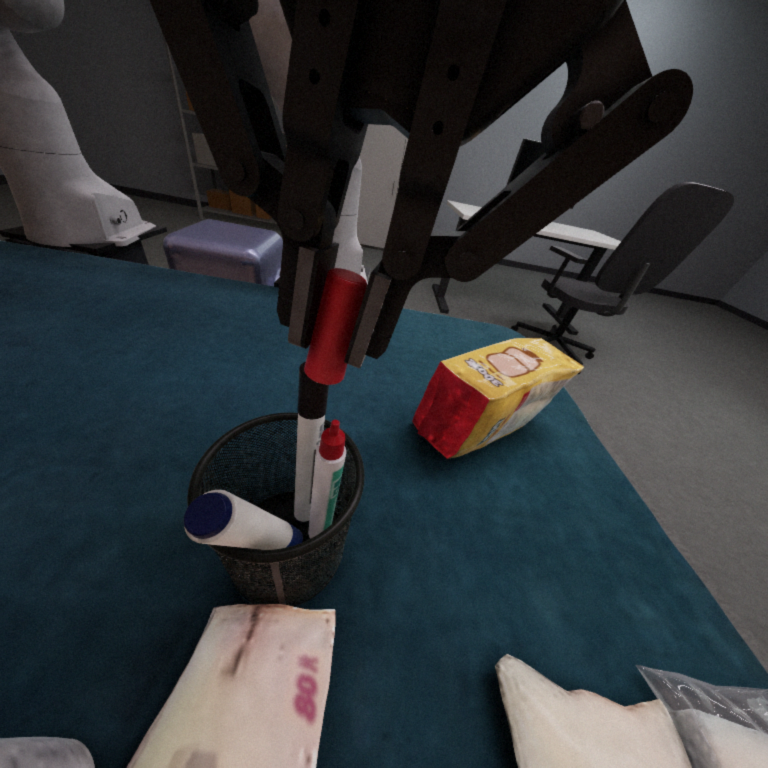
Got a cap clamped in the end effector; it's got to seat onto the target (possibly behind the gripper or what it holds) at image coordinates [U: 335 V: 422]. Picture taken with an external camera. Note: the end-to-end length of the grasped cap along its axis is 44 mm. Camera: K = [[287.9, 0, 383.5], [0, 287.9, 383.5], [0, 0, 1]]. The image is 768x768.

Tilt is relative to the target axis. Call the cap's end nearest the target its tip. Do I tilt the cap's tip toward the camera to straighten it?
No.
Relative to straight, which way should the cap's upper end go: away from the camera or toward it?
Its upper end should go toward the camera.
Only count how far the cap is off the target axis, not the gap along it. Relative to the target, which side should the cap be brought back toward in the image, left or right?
Right
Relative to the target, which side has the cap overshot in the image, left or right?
Left
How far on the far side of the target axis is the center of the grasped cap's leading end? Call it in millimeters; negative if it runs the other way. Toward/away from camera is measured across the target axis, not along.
+4
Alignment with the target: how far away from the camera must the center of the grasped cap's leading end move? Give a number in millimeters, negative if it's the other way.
-4
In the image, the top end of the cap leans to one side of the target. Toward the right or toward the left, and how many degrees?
Toward the right, 9°
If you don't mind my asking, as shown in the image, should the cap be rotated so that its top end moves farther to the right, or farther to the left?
Its top end should move 9° farther to the left.
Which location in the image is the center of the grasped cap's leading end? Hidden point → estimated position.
[324, 372]
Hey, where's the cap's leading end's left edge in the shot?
[304, 368]
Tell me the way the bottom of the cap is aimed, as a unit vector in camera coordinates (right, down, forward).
[-0.31, 0.77, 0.56]
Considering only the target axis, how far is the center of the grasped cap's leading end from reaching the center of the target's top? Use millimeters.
28 mm
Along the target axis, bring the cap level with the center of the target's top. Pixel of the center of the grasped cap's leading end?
[322, 415]
